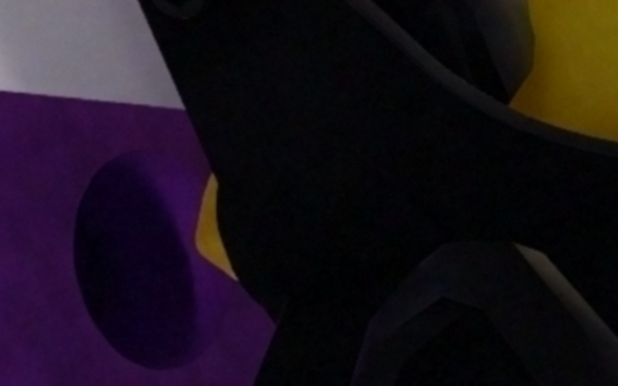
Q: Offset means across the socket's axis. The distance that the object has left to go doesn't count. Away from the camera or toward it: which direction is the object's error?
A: Away from the camera.
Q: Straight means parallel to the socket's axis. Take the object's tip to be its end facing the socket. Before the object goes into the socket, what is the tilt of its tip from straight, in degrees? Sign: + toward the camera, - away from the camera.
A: +21°
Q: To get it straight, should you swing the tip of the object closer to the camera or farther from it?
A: farther
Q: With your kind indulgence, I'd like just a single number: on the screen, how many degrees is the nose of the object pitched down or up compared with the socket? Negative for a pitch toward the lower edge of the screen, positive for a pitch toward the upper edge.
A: -9°
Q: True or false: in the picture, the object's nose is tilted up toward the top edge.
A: False
